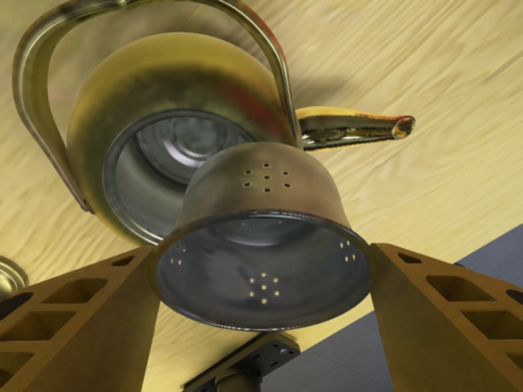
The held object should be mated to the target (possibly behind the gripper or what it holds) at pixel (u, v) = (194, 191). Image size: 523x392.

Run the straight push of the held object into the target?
No. Swing the held object's back end 8° right and 10° closer to the camera, pivoting on its leading end. Move the held object 30.9 mm left. Then slide it straight in.
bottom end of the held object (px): (261, 200)
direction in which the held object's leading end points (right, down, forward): [-0.01, -0.68, 0.74]
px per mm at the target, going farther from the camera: 1.8
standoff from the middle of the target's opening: 15.8 mm
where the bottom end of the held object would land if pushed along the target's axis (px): (256, 183)
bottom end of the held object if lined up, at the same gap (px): (192, 209)
